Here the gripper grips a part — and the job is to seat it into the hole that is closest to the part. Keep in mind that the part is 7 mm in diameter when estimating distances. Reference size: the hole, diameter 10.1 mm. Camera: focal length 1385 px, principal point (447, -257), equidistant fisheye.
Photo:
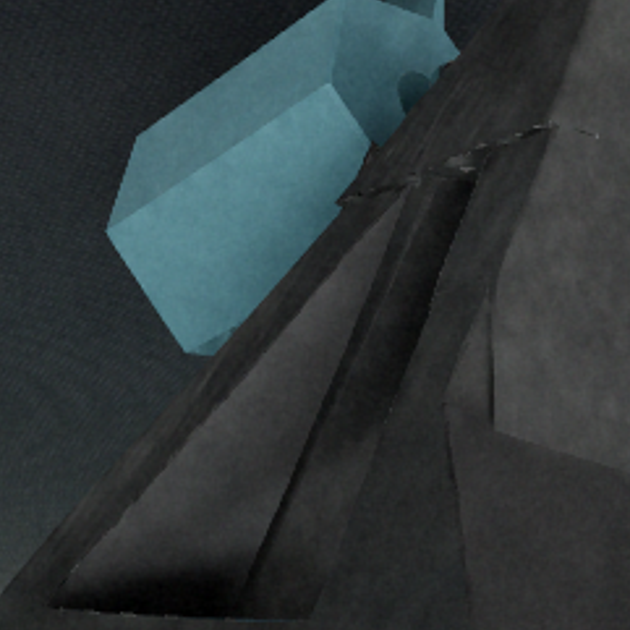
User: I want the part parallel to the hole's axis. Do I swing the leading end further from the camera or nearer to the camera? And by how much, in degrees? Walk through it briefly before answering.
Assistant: If it were straight, the part would be seen about 62° from end-on
It's seen about 47° from end-on
Its tail end leans 62 - 47 = 15° nearer to the camera, so its leading end points further from the camera
So: 15° nearer
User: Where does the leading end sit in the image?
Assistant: (446, 98)
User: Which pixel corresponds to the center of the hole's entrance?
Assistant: (430, 111)
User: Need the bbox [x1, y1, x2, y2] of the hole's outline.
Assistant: [397, 71, 461, 152]
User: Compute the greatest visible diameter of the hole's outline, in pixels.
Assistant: 92
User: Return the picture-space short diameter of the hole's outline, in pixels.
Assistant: 44
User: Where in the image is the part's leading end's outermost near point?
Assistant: (427, 109)
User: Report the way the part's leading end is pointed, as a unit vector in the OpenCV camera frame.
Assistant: [-0.66, 0.47, 0.59]
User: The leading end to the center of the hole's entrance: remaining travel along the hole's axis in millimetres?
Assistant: 2.7 mm
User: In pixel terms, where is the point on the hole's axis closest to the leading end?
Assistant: (448, 99)
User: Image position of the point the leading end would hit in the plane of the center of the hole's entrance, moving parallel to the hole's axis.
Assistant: (428, 110)
